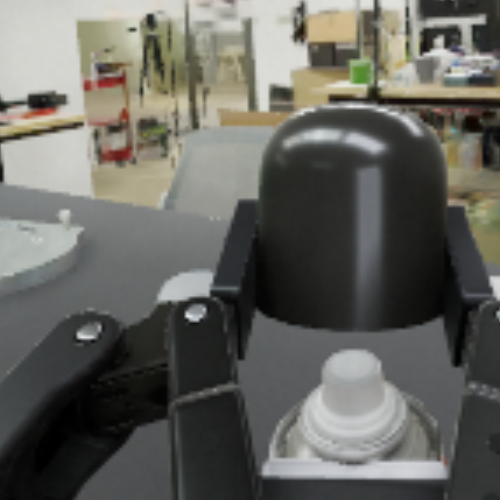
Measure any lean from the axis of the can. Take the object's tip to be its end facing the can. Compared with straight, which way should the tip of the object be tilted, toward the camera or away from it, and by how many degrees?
Away from the camera, 13°
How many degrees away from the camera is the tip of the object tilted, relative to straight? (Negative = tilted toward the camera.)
-13°
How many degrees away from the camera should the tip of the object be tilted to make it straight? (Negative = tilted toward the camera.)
13°
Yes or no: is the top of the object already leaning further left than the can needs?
no
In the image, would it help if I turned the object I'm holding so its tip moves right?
Yes
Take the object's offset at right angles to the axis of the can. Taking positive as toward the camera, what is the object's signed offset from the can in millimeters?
+4.7 mm
